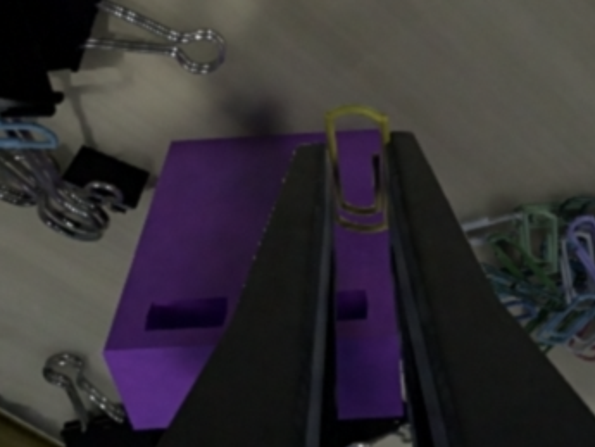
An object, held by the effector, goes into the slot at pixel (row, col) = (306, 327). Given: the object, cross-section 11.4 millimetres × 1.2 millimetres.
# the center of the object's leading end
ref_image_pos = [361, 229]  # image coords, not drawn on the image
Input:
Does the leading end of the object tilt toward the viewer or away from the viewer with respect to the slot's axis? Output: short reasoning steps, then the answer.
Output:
Leading end at [361, 229]
30 mm back along its center line: [354, 146]
If it were straight, that would be at [352, 111]
The difference has a component of 31.5 px toward the viewer
At about 4.72 px/mm, that's 31.5 / 4.72 = 6.7 mm
Its tail end leans asin(6.7 / 30) = 13° that way, so its leading end points away from the viewer
Answer: Away

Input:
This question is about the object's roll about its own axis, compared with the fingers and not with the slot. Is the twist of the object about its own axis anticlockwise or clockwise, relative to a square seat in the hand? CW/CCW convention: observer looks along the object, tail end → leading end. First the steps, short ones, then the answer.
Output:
Across its leading end, its midline runs from [342, 227] to [381, 232]
Square in the fingers, that would run from [342, 231] to [381, 228]
So it's rolled about 10° clockwise
Answer: Clockwise

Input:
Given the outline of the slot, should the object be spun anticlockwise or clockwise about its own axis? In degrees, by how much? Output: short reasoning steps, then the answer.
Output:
Across its leading end, its midline runs from [342, 227] to [381, 232]
Matched to the slot, that would run from [342, 230] to [381, 228]
So it's rolled about 9° clockwise
Answer: 9 degrees anticlockwise

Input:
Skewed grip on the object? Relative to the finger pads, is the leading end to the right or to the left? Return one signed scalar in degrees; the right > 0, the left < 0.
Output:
1

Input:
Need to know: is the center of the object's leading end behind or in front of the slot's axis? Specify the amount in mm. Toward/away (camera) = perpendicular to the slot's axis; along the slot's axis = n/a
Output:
5.6 mm behind

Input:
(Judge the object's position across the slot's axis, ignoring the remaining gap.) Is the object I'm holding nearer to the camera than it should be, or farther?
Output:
It's farther than it should be.
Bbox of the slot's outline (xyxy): [285, 289, 369, 323]
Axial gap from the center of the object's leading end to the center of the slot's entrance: 12.4 mm
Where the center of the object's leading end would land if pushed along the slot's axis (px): [365, 271]
